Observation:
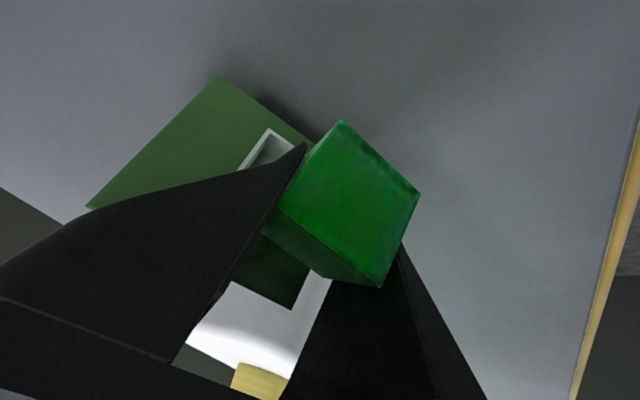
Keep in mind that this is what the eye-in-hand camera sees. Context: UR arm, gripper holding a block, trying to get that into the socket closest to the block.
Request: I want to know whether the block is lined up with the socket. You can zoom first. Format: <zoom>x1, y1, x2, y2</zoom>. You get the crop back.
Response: <zoom>140, 40, 450, 350</zoom>
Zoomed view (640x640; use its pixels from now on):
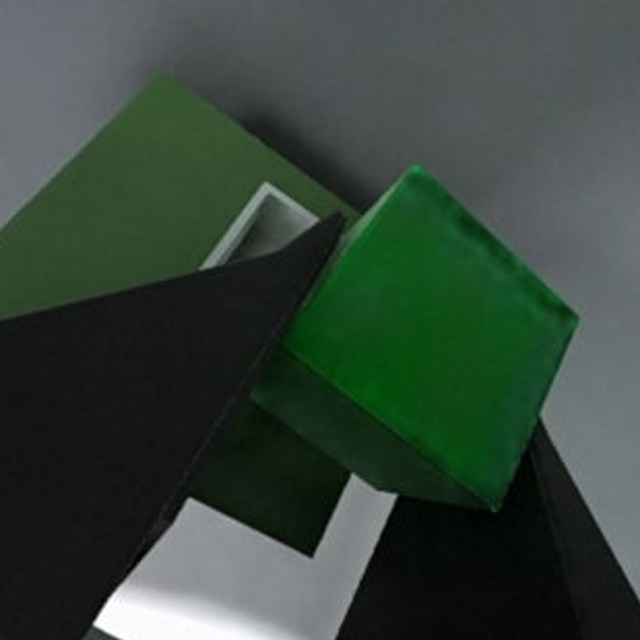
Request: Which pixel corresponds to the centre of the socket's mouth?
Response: (302,303)
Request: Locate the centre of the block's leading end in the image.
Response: (352,367)
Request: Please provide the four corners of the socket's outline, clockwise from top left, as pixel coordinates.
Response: (268,191), (404,287), (337,421), (173,322)
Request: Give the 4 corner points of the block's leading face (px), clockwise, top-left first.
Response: (329,250), (453,355), (378,492), (226,381)
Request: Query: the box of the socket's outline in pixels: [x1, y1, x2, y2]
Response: [173, 191, 404, 421]
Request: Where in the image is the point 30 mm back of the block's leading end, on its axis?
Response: (423,340)
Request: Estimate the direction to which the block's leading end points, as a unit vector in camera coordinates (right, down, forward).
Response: [-0.43, 0.21, 0.88]
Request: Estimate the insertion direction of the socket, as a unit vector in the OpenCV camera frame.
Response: [-0.42, 0.24, 0.88]
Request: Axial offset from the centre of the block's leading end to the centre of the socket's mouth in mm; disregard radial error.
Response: 4.2 mm
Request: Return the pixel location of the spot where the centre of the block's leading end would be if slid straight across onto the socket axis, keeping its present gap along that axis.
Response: (307,297)
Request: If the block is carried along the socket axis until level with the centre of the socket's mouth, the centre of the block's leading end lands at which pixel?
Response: (345,370)
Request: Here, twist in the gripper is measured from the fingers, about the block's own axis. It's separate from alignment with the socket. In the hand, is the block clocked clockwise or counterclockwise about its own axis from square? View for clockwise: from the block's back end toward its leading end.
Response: Clockwise
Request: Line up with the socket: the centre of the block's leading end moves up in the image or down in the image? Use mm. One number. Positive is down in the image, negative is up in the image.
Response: -14.6
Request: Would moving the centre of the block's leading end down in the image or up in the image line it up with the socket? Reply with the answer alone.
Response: Up
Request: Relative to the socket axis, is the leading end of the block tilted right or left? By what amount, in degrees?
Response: Left, 1 deg
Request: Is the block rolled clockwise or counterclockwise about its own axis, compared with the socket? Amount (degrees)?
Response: Clockwise, 6 deg
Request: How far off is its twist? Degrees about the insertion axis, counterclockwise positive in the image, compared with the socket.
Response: -6
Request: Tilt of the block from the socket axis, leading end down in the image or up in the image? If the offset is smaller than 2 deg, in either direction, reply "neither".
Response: neither
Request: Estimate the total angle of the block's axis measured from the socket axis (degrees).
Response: 1 deg
